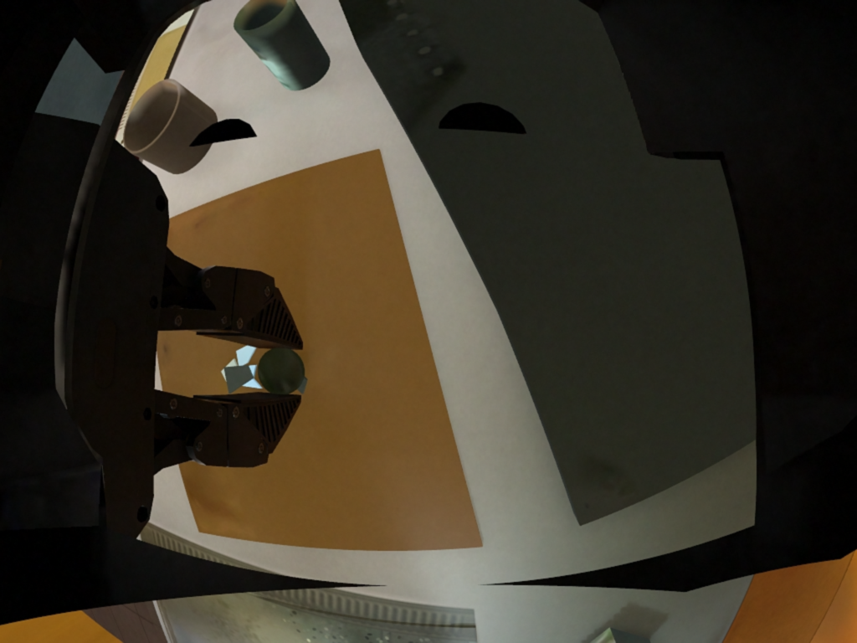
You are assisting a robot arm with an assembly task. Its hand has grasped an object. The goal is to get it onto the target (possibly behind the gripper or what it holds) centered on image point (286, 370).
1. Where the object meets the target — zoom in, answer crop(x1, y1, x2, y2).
crop(230, 300, 330, 400)
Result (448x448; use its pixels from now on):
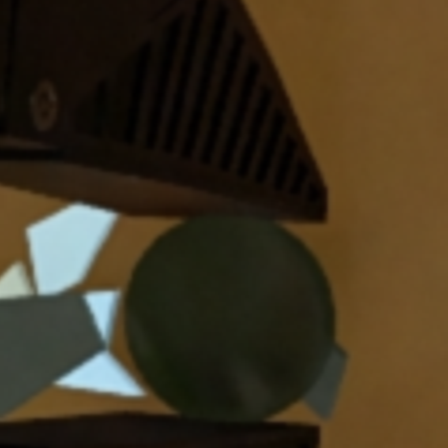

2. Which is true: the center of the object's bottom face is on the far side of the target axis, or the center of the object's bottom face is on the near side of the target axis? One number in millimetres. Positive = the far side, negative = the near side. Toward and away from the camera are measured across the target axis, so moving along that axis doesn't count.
0

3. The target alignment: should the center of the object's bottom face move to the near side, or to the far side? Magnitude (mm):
0 mm

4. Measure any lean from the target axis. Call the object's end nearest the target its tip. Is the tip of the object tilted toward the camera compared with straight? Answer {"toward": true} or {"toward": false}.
{"toward": false}

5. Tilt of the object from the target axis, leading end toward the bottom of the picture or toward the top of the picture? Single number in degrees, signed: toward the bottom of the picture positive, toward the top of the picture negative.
-2
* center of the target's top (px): [253, 314]
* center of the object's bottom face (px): [237, 316]
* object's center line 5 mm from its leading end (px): [224, 320]
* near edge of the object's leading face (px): [334, 297]
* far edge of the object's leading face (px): [144, 335]
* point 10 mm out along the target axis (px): [214, 321]
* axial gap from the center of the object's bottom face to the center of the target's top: 5 mm
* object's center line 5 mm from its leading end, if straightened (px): [217, 320]
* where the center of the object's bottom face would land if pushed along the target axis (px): [256, 313]
